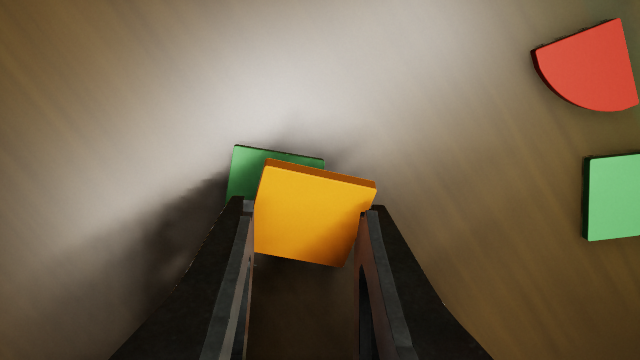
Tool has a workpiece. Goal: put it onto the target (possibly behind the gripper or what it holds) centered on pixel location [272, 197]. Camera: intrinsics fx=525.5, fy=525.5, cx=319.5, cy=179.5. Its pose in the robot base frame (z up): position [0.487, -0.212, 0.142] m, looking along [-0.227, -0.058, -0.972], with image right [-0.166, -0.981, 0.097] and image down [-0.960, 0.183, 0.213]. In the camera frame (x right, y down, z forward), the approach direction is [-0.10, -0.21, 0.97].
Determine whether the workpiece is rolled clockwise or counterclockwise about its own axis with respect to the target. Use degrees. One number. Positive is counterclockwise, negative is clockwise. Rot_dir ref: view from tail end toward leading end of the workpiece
-4
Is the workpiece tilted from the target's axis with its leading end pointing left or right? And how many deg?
Right, 3°
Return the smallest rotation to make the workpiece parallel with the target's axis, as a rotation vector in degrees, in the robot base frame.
[7, 23, 0]
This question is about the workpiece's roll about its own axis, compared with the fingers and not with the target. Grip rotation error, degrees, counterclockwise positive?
-12°
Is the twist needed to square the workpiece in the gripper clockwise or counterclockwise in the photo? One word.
counterclockwise
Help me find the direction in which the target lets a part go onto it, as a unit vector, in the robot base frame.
[0.00, 0.00, -1.00]
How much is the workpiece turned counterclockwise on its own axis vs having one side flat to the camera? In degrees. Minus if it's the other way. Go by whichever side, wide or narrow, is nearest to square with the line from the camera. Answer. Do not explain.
-16
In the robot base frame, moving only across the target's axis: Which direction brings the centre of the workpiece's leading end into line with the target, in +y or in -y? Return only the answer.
+y
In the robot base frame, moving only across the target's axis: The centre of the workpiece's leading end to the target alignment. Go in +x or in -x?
-x
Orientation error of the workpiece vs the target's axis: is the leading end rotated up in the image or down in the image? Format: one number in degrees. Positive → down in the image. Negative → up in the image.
-24
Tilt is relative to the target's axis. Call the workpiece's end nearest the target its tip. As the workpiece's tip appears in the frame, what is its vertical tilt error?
Tip tilted up
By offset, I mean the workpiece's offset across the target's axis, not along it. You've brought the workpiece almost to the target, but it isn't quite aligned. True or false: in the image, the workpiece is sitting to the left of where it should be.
False
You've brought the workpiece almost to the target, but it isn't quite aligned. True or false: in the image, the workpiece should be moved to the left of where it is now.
True
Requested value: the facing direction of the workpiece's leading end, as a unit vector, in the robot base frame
[0.39, -0.13, -0.91]
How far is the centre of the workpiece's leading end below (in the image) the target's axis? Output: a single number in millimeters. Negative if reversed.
-2
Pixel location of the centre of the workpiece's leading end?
(306, 211)
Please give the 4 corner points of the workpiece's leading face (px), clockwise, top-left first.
(265, 156), (376, 180), (342, 258), (242, 240)
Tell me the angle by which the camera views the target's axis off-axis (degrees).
14°
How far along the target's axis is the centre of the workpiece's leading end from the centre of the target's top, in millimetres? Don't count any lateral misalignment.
Unclear when looking along the axis: probably 21 to 36 mm. A look from the side would help.
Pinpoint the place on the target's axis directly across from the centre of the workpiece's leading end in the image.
(273, 222)
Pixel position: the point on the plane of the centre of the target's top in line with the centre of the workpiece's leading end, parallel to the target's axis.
(300, 188)
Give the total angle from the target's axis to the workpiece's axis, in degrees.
24°
